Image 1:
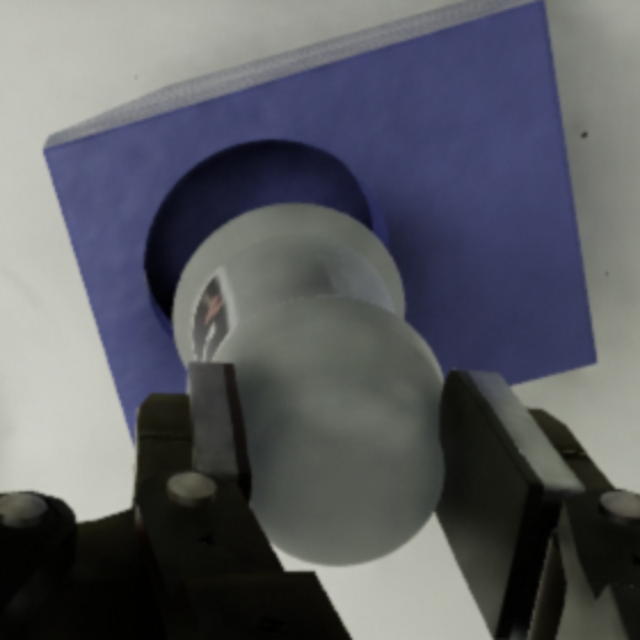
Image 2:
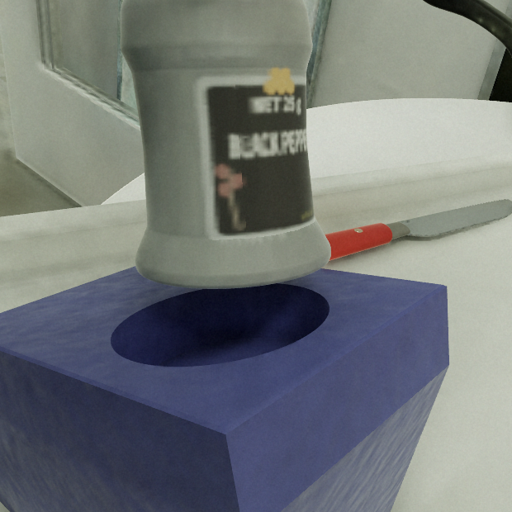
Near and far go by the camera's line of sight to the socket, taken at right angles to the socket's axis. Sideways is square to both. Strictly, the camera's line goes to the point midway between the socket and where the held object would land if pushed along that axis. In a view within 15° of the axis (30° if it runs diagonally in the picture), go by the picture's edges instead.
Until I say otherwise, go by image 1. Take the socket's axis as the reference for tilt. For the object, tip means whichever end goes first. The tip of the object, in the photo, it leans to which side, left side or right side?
right
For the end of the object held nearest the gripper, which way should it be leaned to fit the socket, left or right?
right
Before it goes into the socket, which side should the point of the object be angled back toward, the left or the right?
It should be angled back toward the left.
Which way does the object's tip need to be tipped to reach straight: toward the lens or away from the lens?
Away from the lens, by 3°.
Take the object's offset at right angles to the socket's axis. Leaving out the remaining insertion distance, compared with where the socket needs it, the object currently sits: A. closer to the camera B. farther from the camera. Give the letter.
B
